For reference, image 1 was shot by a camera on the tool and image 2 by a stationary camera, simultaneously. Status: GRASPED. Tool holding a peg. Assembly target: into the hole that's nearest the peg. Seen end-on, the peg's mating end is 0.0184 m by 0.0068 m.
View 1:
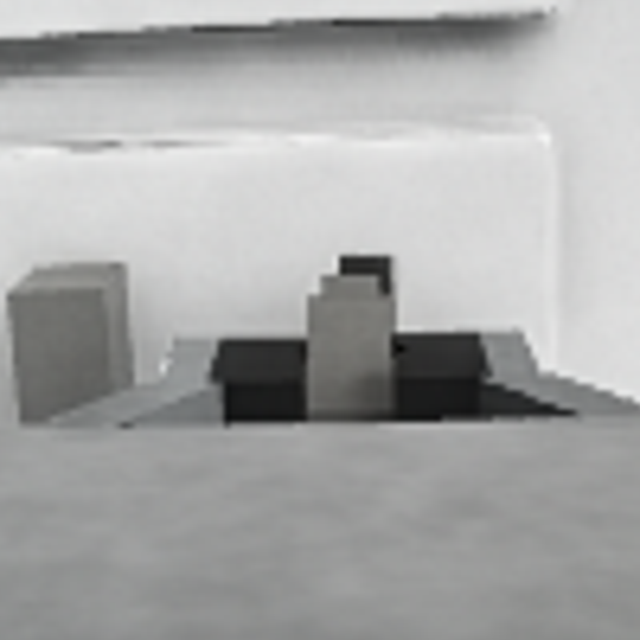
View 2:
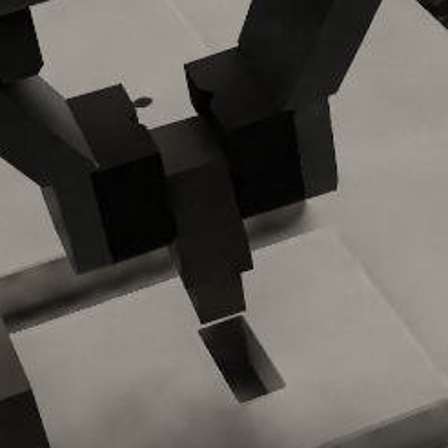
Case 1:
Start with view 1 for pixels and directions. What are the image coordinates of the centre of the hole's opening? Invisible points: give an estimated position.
[367, 326]
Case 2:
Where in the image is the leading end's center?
[349, 345]
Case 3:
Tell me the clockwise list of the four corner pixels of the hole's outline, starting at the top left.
[335, 255], [393, 253], [398, 395], [341, 397]
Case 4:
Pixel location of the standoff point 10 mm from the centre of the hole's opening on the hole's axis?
[369, 346]
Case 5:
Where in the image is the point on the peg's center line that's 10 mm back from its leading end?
[350, 382]
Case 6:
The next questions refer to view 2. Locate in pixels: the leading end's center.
[204, 274]
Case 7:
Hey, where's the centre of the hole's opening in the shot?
[240, 357]
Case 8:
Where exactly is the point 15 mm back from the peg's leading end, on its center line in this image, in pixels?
[191, 201]
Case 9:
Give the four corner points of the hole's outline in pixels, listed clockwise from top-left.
[196, 330], [241, 314], [286, 386], [239, 403]
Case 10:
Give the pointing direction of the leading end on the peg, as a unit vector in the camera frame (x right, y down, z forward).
[0.06, 0.66, 0.75]
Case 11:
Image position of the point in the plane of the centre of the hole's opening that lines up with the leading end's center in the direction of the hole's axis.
[221, 356]
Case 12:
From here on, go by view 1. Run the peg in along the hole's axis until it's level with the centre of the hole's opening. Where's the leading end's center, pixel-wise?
[348, 314]
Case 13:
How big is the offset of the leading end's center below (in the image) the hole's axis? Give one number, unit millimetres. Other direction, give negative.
-2
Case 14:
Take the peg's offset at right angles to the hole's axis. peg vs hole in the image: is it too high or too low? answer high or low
high
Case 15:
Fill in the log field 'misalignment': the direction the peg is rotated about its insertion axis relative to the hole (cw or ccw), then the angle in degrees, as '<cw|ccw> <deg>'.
cw 3
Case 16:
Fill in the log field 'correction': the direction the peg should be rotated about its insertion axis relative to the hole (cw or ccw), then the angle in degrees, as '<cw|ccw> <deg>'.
ccw 3
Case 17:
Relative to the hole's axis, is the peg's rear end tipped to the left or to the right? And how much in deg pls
0°
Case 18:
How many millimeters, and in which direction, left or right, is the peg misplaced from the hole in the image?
2 mm, left
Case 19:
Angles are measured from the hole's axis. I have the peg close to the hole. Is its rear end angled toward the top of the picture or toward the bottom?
Bottom
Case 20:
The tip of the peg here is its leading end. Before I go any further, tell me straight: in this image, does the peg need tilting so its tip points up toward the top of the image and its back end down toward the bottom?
No
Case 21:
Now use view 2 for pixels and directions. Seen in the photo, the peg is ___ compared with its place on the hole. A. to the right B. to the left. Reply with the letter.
B
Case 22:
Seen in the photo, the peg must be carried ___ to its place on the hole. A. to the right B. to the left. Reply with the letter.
A
